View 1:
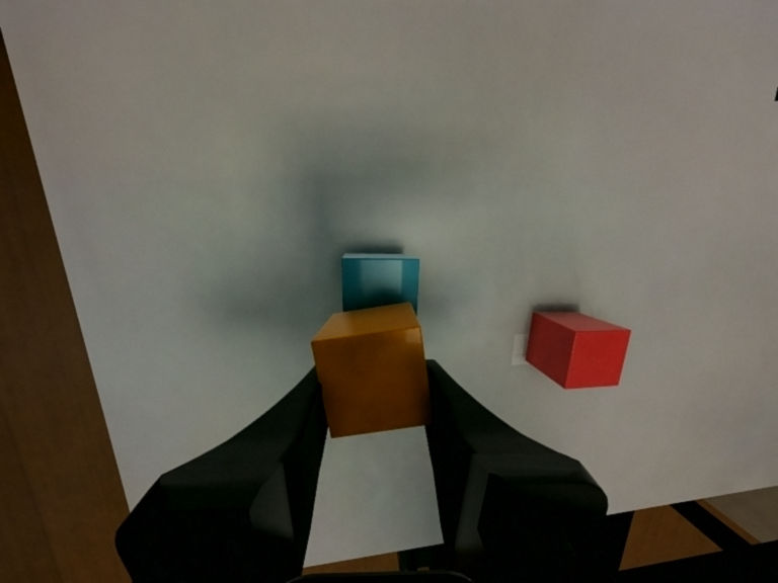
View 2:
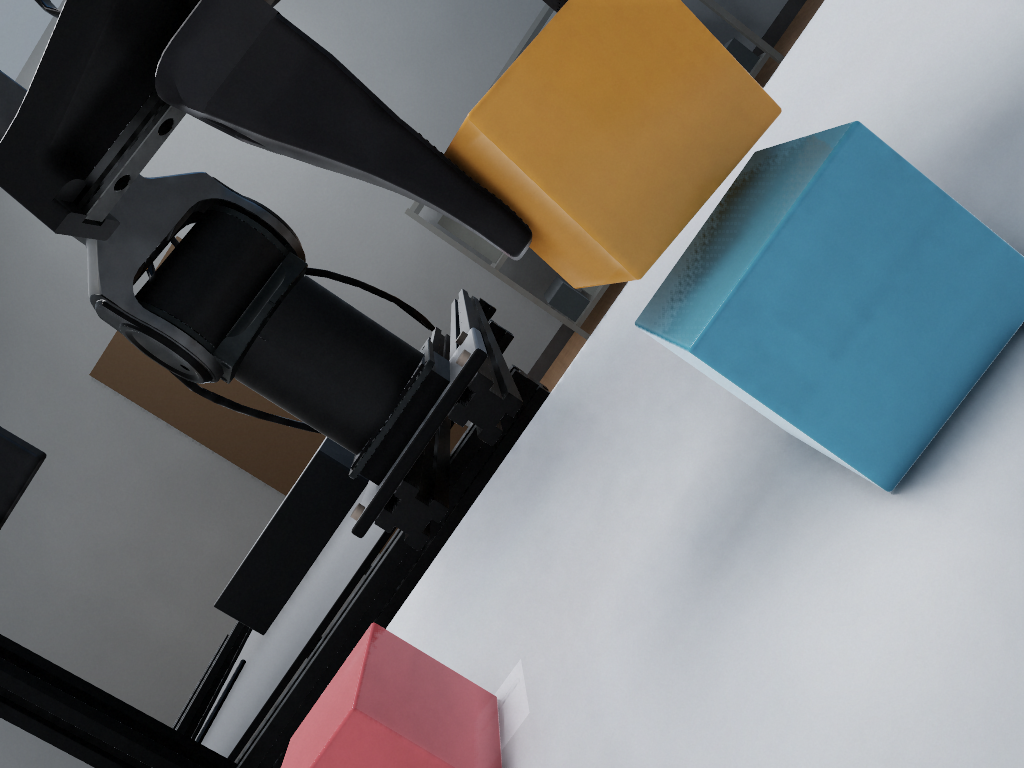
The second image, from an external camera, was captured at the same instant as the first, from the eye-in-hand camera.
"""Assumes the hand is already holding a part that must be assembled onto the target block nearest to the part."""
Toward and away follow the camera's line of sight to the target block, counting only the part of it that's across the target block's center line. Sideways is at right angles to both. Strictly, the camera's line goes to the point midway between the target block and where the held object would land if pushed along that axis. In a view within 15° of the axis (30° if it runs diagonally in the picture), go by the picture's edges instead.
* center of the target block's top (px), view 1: (381, 296)
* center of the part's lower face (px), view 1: (377, 344)
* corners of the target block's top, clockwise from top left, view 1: (341, 257), (420, 258), (417, 331), (342, 334)
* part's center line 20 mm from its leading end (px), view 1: (375, 361)
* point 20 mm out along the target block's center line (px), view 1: (385, 306)
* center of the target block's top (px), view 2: (725, 236)
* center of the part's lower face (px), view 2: (668, 210)
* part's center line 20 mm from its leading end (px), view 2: (596, 138)
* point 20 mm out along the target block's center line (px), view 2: (631, 166)
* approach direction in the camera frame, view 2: [0.82, 0.55, 0.16]
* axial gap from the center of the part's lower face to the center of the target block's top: 5.9 mm
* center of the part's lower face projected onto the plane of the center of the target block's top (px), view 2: (692, 227)
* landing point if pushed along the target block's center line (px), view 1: (376, 339)
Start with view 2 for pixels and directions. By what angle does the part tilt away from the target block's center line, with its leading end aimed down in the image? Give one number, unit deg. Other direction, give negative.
8
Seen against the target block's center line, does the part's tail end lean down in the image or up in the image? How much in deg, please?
8 deg up
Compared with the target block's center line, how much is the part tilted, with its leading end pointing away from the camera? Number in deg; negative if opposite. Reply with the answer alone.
1
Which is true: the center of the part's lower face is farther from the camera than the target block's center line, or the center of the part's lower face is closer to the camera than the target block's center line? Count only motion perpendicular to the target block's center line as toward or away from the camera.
farther
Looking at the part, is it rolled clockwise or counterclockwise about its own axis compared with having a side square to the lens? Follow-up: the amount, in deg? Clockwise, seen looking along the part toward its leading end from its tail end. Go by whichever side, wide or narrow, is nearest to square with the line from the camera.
21 deg counterclockwise
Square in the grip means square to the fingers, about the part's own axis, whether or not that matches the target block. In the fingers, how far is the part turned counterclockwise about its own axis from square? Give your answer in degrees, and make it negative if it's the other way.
10
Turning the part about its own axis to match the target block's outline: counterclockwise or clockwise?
clockwise
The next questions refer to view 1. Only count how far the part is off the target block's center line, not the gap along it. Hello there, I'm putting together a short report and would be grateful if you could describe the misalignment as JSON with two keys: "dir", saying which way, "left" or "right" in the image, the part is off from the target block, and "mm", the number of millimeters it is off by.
{"dir": "left", "mm": 9.4}
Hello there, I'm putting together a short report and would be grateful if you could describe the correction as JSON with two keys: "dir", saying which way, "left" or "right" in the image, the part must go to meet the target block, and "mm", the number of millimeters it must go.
{"dir": "right", "mm": 9.4}
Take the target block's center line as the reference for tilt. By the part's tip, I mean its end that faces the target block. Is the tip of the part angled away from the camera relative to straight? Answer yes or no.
yes
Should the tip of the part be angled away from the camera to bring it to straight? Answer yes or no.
no
